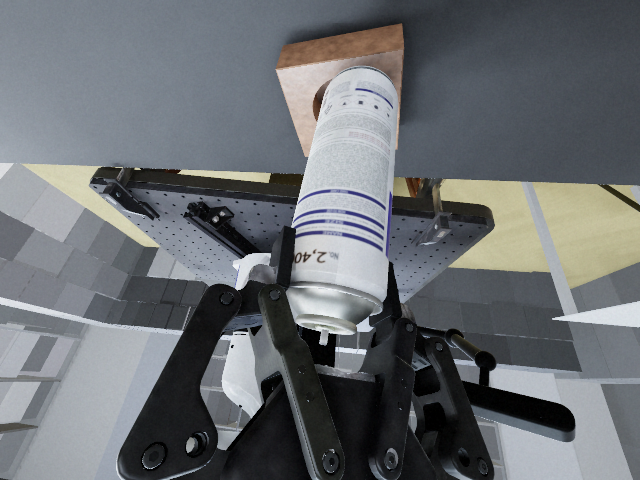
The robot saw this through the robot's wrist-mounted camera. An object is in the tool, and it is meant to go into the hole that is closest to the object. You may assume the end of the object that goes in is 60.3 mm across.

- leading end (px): (360,101)
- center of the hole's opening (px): (345,109)
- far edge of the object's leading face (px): (357,130)
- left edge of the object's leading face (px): (325,99)
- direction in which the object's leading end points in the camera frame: [0.17, -0.89, 0.43]
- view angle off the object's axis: 35.9 degrees
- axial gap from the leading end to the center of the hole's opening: 16.2 mm
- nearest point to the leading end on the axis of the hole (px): (344,121)
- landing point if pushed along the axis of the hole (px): (360,89)

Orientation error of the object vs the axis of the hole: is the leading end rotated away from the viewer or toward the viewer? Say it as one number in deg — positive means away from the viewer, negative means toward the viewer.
-1.8

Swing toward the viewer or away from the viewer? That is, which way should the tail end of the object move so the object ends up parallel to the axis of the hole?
toward

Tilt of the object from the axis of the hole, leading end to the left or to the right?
right

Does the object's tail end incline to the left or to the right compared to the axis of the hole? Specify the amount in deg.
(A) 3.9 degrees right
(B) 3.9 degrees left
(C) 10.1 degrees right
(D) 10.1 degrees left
B

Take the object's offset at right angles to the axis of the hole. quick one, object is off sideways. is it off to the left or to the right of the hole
to the right

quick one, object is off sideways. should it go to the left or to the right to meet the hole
to the left

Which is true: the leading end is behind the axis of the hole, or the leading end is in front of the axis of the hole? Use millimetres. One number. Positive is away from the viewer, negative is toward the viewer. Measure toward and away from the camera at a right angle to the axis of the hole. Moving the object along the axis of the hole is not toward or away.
-18.9

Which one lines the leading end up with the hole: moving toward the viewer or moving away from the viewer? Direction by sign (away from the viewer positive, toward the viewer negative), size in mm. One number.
18.9
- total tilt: 4.3 degrees
